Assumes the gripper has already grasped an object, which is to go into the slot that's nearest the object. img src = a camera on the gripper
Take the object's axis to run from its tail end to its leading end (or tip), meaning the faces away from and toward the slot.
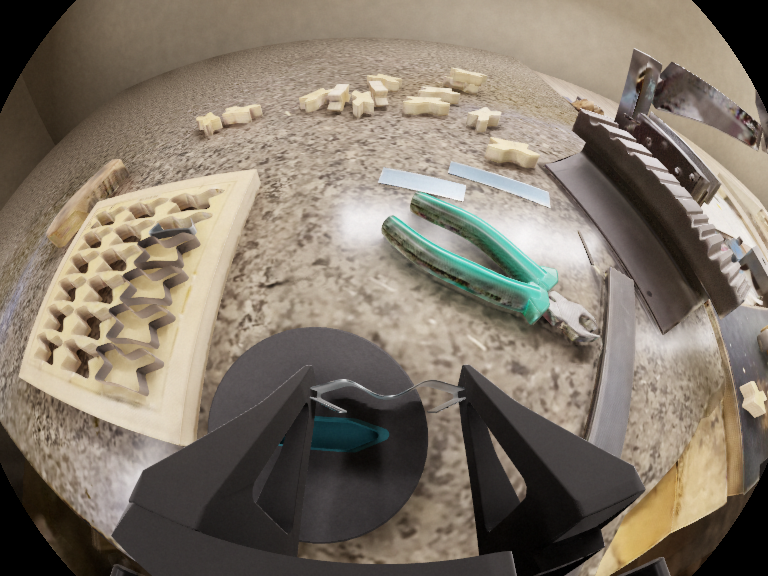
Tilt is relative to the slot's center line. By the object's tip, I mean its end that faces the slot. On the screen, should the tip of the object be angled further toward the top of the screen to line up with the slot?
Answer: No

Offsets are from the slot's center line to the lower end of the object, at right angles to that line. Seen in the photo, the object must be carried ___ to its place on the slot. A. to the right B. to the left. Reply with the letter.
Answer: B

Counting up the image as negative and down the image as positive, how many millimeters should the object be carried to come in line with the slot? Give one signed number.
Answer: +16.1 mm

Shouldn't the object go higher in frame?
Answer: No
